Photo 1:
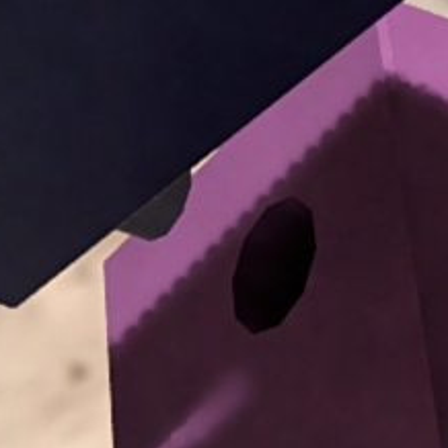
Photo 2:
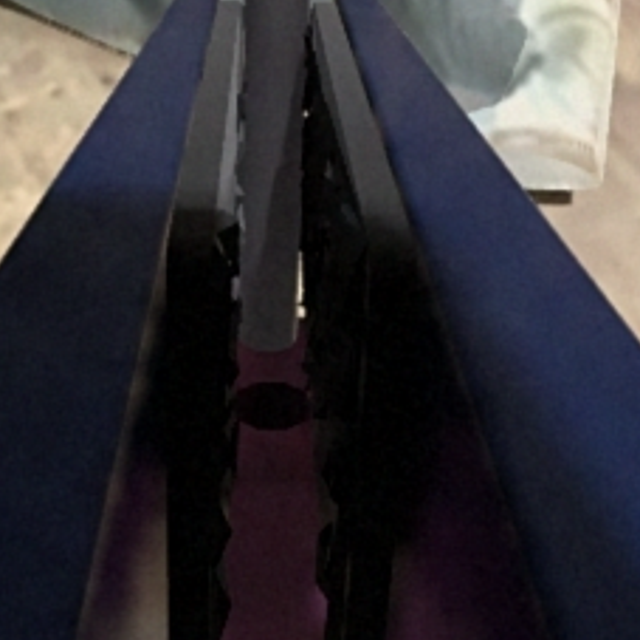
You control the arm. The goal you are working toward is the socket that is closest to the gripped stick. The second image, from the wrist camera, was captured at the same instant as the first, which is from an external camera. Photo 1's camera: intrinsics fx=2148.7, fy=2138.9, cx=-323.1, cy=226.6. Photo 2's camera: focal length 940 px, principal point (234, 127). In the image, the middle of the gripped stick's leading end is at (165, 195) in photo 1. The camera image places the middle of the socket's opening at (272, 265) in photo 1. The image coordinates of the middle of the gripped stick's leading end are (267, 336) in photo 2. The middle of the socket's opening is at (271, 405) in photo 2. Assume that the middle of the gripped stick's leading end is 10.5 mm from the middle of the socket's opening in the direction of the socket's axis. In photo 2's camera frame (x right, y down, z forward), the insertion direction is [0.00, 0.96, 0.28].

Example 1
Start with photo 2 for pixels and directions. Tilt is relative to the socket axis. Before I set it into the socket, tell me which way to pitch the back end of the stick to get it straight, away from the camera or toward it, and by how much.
Away from the camera by 2°
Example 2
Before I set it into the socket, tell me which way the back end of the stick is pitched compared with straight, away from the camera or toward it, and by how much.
Toward the camera by 2°
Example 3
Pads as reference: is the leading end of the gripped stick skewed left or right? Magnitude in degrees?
0 deg
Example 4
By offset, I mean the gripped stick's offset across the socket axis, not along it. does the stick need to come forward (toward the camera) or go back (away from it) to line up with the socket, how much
back, 4 mm
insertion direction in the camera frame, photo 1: [0.93, 0.26, 0.26]
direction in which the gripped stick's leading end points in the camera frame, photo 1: [0.92, 0.29, 0.27]
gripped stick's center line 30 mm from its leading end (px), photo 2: (275, 46)
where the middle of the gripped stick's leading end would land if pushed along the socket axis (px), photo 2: (266, 427)
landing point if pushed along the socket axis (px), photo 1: (310, 240)
